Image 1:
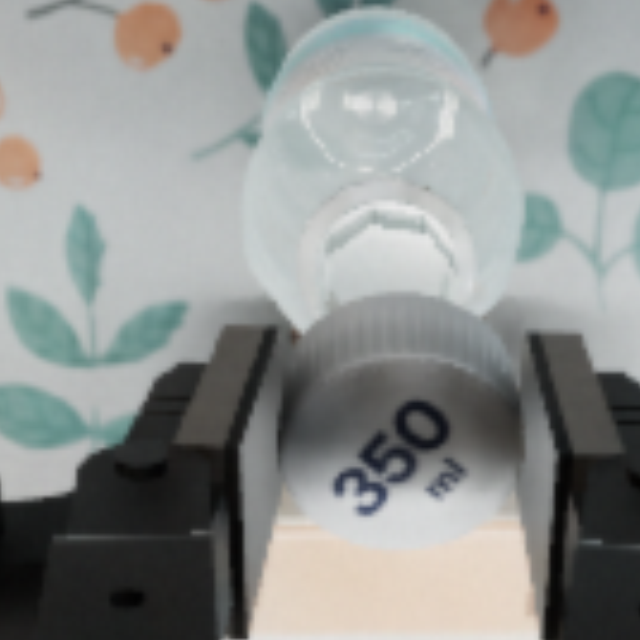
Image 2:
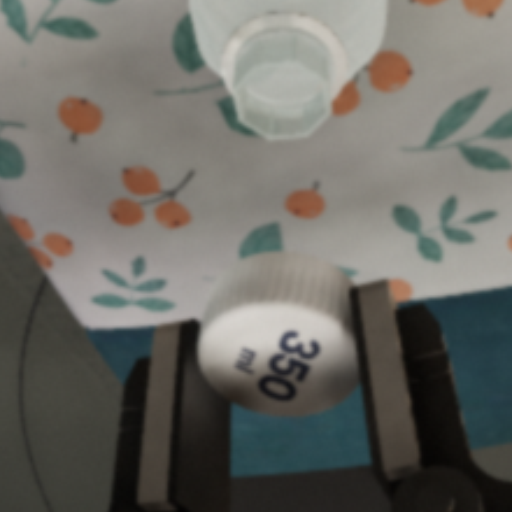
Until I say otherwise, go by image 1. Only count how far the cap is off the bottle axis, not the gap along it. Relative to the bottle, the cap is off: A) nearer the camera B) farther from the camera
A

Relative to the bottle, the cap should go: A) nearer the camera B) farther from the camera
B

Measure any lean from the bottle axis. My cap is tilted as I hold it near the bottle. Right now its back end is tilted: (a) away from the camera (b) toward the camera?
a

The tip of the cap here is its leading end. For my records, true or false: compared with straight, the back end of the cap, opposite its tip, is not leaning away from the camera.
False

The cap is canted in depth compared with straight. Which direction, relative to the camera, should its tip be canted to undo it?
Away from the camera
